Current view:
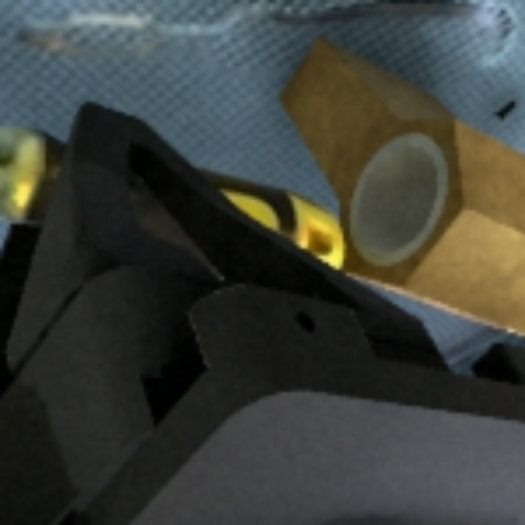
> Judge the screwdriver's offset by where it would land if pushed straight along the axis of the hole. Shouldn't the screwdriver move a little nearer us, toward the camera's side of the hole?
Yes
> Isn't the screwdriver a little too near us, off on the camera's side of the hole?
No
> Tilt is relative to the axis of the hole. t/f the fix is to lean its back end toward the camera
false
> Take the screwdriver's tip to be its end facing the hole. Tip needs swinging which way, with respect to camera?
Toward the camera.
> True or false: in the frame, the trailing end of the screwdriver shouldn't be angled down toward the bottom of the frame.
True
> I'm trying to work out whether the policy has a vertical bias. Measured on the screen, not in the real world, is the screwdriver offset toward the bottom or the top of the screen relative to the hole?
Bottom
